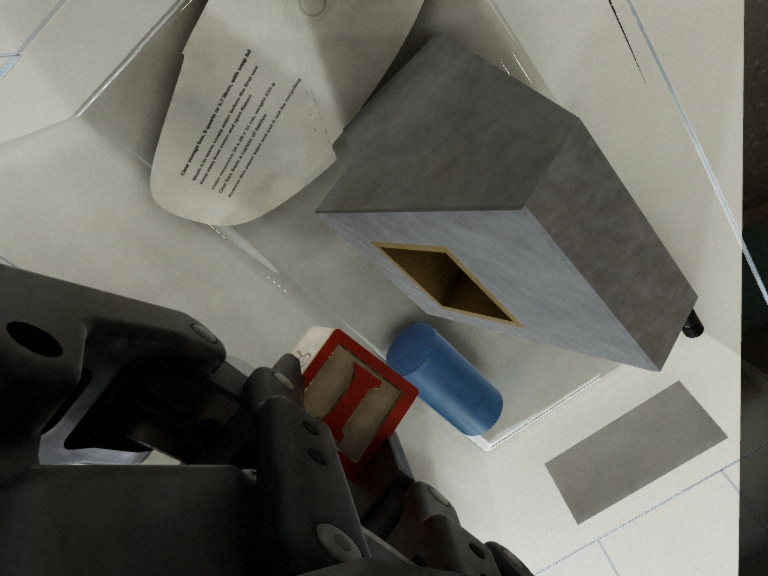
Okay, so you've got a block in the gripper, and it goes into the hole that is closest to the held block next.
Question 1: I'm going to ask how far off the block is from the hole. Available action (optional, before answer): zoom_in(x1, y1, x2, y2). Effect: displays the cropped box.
zoom_in(250, 110, 630, 490)
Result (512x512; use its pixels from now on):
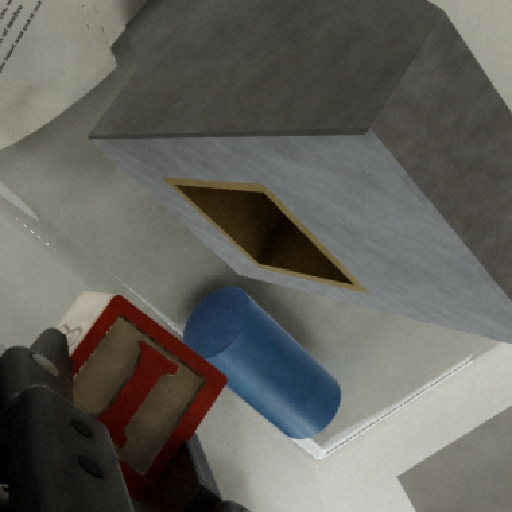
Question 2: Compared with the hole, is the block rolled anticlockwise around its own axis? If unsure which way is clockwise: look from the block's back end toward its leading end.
Yes
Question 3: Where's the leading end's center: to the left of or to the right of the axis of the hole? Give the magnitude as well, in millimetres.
8.1 mm left
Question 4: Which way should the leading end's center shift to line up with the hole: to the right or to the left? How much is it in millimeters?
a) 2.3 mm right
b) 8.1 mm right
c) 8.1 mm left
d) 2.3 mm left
b
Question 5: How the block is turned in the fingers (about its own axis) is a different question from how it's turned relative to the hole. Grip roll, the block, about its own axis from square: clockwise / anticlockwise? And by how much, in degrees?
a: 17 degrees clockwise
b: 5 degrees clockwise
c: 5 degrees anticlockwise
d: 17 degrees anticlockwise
b
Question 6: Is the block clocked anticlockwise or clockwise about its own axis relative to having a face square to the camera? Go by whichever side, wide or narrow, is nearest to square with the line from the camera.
Clockwise
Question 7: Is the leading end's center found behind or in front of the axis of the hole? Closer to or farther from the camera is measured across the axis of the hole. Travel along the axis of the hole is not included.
Behind
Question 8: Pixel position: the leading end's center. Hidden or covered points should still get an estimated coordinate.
(151, 330)
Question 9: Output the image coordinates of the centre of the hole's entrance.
(260, 232)
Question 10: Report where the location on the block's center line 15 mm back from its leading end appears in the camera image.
(110, 389)
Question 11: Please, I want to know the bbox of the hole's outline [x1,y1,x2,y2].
[174, 184, 354, 285]
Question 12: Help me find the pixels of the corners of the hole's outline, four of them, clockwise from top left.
(174, 184), (263, 192), (354, 285), (259, 263)
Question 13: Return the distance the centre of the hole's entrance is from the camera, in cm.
15.8 cm
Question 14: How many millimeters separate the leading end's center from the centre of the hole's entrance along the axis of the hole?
29.7 mm
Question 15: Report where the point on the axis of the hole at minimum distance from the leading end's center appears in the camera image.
(185, 348)
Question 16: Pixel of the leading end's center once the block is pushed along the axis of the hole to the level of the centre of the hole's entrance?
(224, 220)
